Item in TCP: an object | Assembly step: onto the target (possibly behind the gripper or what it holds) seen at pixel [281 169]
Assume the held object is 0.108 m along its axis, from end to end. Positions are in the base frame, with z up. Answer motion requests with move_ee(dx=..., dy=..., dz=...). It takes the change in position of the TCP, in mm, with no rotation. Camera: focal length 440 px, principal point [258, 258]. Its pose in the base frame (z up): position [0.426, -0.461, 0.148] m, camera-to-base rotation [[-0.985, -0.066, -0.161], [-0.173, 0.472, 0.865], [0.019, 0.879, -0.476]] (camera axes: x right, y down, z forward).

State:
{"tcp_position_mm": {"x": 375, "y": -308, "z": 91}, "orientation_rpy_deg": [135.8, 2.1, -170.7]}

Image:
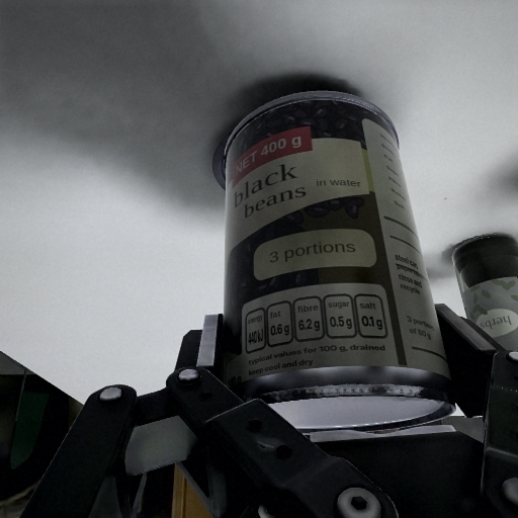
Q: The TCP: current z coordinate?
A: 91

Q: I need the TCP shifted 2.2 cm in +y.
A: move_ee(dx=0, dy=22, dz=0)
